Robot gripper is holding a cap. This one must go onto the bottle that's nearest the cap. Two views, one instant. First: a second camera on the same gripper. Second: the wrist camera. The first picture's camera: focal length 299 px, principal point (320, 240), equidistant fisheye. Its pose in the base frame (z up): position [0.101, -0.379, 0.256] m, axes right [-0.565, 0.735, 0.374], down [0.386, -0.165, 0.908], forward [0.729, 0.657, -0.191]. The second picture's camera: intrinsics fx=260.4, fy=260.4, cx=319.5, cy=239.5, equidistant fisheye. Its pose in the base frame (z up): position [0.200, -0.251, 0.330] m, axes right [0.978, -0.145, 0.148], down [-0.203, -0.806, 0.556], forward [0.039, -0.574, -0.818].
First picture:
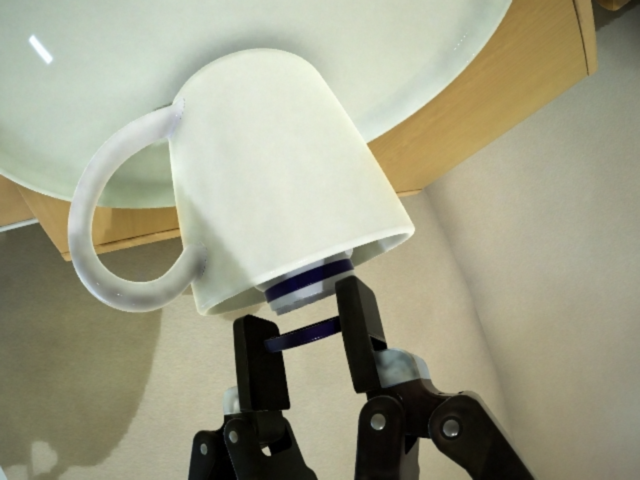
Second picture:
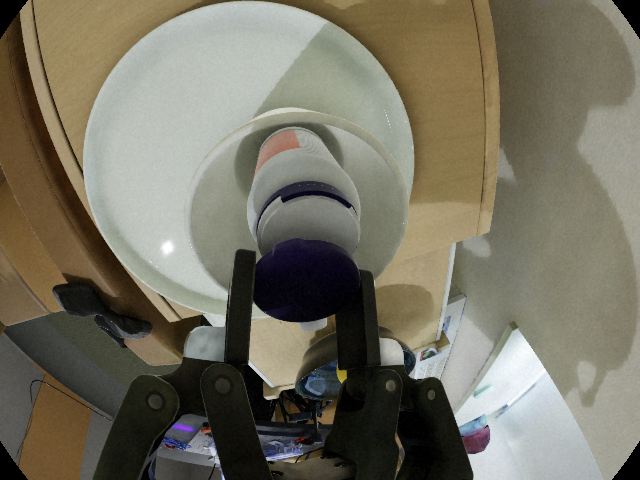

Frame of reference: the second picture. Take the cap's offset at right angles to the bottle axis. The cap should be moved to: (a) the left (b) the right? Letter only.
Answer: b
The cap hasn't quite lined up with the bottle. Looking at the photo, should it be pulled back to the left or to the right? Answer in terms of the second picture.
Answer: It should be pulled back to the right.
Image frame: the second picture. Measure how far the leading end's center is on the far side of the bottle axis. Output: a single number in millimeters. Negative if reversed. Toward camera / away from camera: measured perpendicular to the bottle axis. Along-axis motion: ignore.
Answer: 9.9
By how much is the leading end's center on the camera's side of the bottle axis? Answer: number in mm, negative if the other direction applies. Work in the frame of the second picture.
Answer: -9.9
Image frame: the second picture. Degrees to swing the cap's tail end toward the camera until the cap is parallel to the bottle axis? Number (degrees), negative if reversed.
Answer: 4
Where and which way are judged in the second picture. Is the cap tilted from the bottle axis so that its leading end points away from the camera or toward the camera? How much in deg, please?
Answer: 4° toward
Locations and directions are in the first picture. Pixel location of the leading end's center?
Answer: (313, 324)
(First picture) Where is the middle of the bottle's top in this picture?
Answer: (317, 301)
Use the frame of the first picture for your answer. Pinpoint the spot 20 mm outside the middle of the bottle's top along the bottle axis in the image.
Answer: (335, 345)
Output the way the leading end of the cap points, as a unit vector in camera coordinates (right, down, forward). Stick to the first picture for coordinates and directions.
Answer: [-0.32, -0.92, 0.23]
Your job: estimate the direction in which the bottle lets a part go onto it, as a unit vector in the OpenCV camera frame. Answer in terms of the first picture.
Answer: [-0.37, -0.91, 0.19]
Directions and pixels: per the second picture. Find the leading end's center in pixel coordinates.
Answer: (304, 281)
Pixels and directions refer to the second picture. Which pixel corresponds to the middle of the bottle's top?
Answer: (310, 243)
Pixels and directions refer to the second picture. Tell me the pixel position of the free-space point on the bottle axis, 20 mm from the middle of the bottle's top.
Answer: (319, 282)
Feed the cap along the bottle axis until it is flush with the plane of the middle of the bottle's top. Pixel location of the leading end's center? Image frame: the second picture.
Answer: (302, 266)
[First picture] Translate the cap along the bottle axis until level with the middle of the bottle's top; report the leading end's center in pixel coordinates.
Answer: (305, 305)
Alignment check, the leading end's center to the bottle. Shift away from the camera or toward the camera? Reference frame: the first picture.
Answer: away
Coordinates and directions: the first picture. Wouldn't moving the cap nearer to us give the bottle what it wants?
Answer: No
